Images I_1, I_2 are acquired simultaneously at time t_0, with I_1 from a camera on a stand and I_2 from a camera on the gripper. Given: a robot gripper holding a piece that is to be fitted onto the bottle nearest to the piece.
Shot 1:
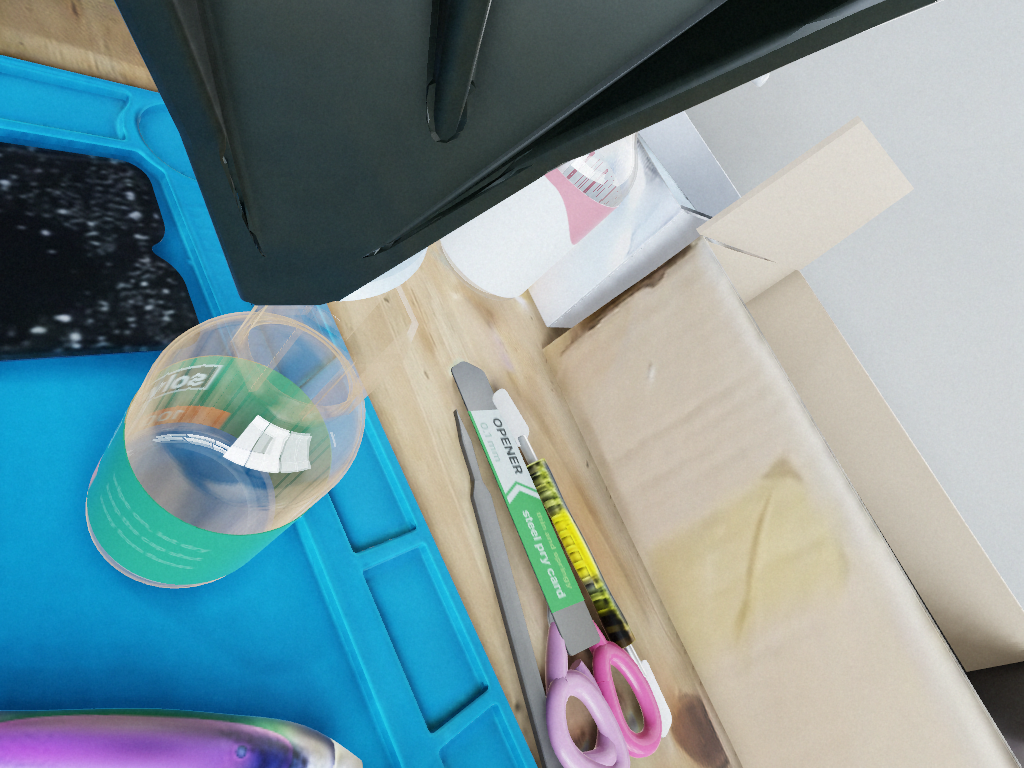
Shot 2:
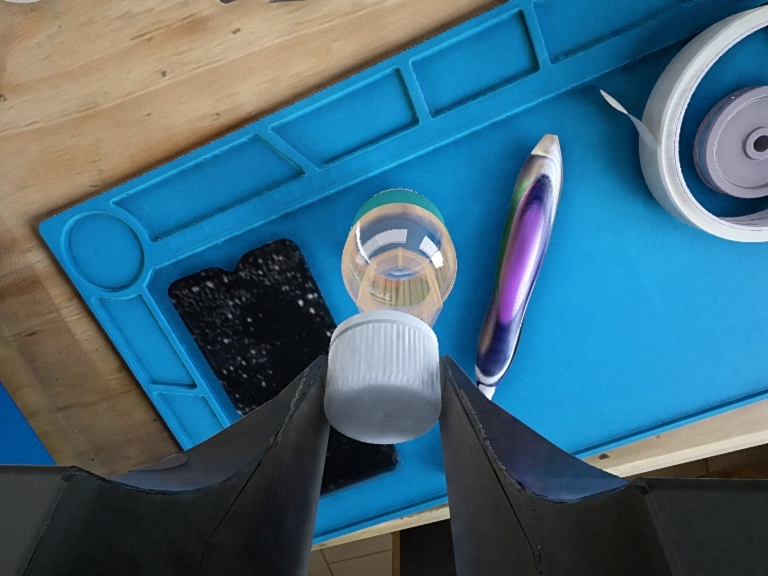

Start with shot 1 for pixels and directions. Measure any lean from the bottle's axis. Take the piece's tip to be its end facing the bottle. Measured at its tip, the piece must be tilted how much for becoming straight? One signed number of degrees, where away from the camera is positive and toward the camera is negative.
-11°

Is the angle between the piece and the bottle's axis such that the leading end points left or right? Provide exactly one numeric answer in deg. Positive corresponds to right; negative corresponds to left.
22

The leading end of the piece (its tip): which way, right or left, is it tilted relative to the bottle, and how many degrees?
Right, 22°
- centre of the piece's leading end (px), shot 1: (327, 224)
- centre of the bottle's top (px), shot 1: (353, 301)
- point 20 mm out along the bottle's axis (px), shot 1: (415, 225)
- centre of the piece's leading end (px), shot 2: (384, 346)
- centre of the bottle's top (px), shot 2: (399, 305)
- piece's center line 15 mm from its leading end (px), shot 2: (382, 389)
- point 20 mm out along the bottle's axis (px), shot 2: (399, 332)
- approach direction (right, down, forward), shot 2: [0.02, -0.34, 0.94]
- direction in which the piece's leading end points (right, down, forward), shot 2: [0.02, -0.69, 0.72]
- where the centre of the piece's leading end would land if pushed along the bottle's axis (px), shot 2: (384, 333)
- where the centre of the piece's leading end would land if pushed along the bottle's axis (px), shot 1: (301, 262)

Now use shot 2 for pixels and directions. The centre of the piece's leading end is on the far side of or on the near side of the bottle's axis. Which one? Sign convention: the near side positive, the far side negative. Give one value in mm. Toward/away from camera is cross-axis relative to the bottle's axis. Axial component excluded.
-9.4

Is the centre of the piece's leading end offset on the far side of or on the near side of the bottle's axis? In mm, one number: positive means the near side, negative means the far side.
-9.4
